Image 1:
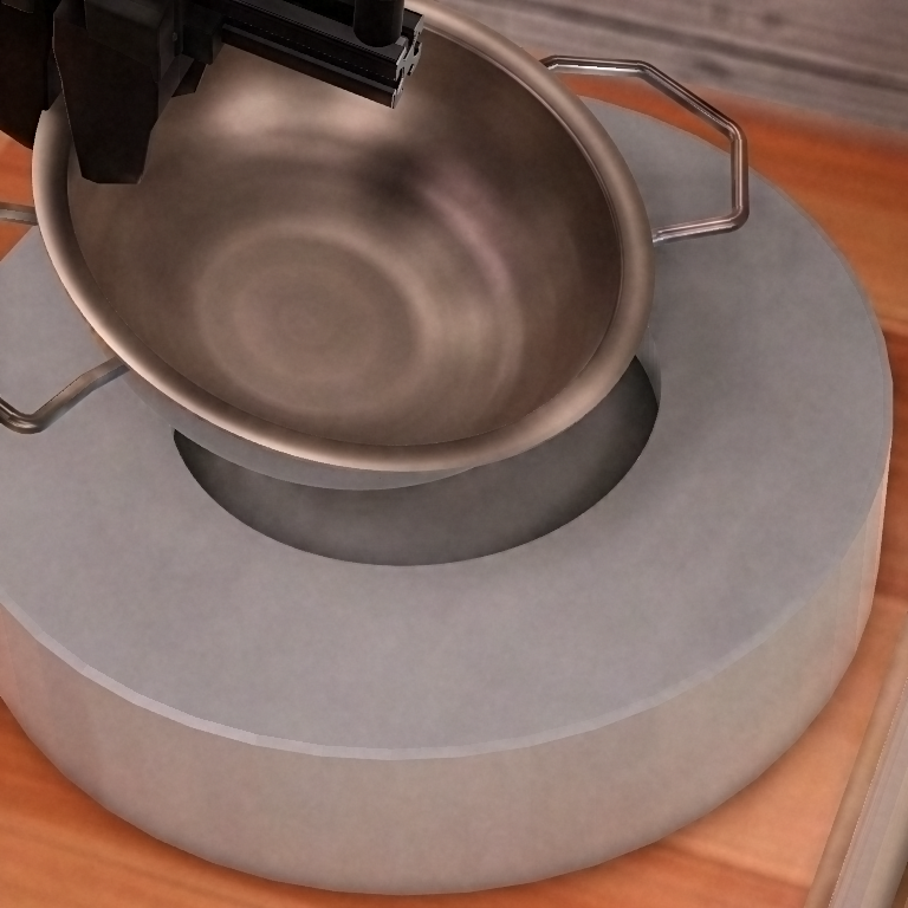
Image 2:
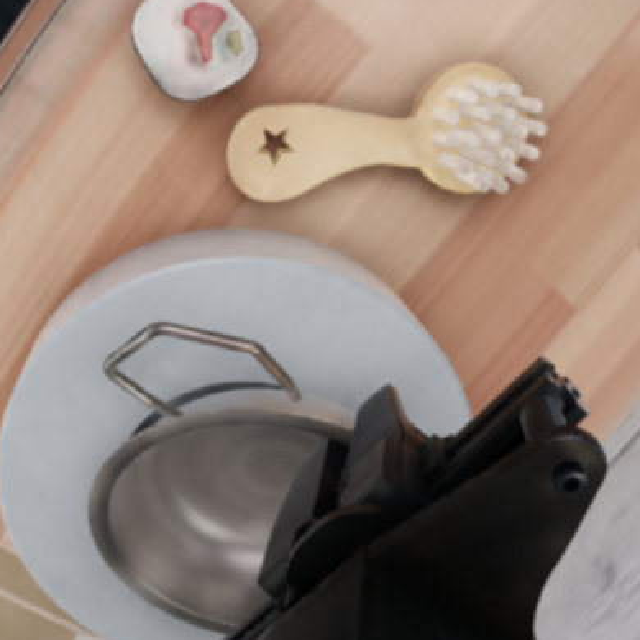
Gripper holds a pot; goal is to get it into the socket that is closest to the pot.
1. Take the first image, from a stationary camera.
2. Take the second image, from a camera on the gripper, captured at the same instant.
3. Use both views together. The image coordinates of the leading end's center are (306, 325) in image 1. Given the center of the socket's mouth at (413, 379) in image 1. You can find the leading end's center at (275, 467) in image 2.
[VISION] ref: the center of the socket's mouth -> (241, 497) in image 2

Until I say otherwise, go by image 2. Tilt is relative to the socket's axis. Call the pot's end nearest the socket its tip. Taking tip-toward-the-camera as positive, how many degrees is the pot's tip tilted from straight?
13 degrees
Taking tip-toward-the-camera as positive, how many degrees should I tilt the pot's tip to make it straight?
-13 degrees
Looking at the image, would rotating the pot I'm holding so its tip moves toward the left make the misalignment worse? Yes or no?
No
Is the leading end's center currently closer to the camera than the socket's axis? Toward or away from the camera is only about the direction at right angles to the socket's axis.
yes
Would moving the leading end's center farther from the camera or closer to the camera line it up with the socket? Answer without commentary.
farther
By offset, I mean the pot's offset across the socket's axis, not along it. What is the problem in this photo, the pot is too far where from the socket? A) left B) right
B
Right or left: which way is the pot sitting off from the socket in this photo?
right
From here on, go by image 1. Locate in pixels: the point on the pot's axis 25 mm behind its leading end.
(344, 225)
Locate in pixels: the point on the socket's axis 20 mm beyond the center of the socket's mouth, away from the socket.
(407, 286)
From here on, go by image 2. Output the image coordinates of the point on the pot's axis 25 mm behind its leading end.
(268, 534)
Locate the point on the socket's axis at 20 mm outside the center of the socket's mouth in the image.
(247, 536)
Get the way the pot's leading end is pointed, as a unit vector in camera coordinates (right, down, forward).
[-0.02, -0.58, 0.81]
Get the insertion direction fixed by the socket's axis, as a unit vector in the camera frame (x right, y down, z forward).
[-0.24, -0.36, 0.90]
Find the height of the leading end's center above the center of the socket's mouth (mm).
6.9 mm
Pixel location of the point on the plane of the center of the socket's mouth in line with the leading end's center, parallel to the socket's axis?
(272, 455)
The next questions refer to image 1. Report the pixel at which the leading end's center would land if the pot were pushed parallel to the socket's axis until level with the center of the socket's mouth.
(309, 357)
